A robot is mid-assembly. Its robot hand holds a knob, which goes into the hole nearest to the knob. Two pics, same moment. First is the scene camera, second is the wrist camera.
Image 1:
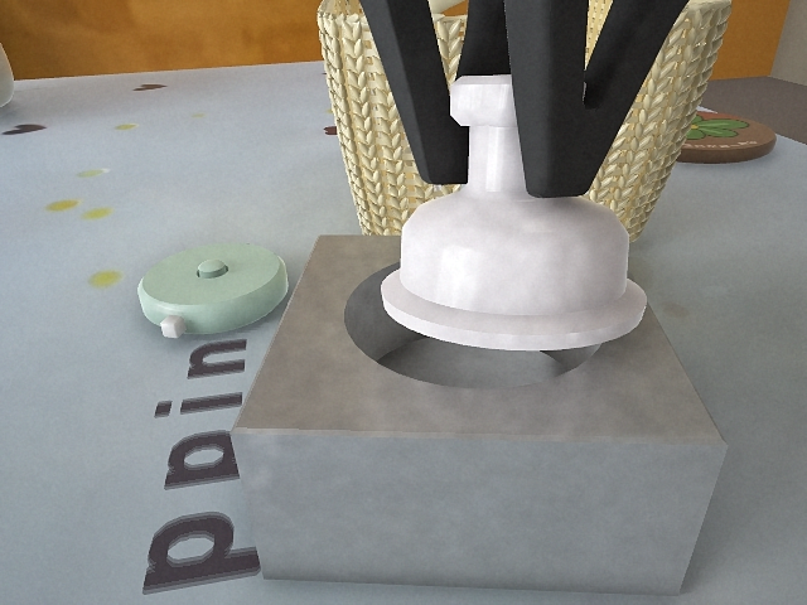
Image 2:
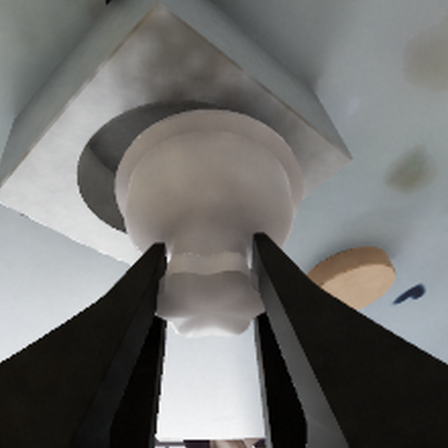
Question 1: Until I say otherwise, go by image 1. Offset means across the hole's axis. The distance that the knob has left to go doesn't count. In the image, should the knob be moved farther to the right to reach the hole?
No
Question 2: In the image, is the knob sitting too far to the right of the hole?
Yes
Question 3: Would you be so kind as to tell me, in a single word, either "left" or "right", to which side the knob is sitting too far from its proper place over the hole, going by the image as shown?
right
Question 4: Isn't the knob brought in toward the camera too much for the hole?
Yes
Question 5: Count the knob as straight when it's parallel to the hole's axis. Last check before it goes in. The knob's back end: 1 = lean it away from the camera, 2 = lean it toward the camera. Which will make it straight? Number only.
2
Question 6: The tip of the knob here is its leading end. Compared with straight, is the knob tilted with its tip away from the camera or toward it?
It's tilted with its tip toward the camera.
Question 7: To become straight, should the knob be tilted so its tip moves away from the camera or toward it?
It should be tilted so its tip moves away from the camera.
